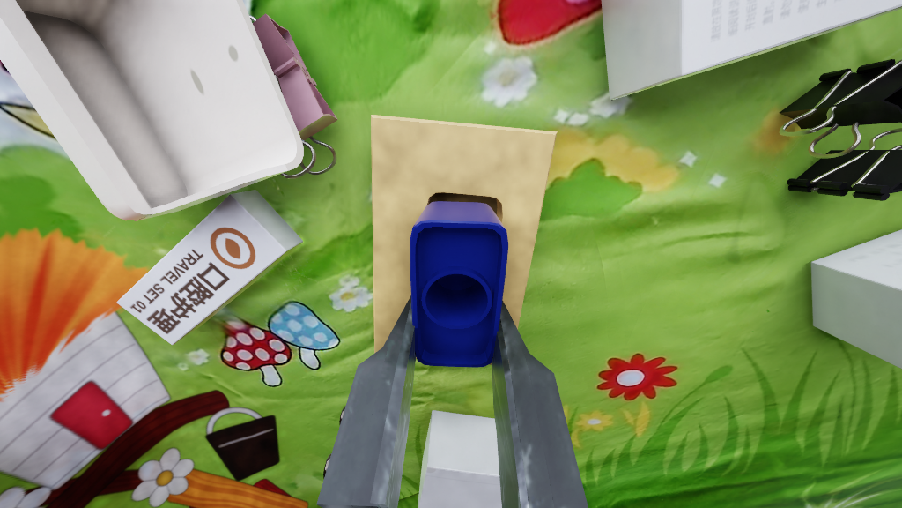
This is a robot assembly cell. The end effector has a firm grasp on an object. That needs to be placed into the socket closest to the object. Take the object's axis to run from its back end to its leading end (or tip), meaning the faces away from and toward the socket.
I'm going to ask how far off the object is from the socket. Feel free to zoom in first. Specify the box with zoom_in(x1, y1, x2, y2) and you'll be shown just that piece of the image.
zoom_in(340, 110, 610, 380)
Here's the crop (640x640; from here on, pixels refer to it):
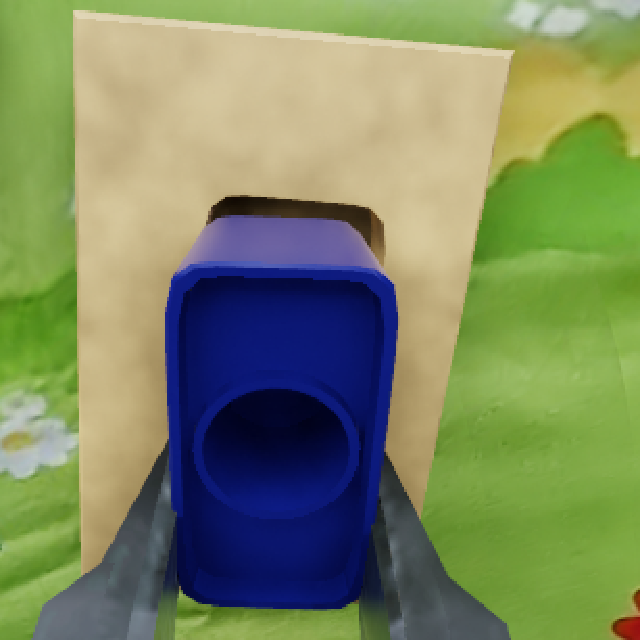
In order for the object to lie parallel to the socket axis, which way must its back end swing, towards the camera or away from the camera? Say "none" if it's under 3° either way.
towards
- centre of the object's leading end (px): x=276, y=364
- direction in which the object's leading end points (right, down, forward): [0.02, -0.42, 0.91]
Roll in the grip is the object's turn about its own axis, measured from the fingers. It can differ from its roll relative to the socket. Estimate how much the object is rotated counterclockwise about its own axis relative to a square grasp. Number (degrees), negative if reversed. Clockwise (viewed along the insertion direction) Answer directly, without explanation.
1
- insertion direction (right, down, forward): [0.01, -0.35, 0.94]
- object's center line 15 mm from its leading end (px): x=276, y=416
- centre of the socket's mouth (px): x=282, y=362
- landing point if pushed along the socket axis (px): x=276, y=360
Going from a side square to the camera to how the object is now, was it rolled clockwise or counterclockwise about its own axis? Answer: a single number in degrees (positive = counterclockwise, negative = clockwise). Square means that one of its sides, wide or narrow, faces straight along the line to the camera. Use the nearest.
-2
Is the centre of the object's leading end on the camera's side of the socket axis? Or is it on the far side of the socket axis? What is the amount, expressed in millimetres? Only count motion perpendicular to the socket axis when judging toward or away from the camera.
camera's side, 0.3 mm
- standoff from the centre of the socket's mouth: 1.8 mm
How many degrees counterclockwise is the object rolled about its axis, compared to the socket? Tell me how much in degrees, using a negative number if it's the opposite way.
3
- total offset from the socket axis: 1.0 mm
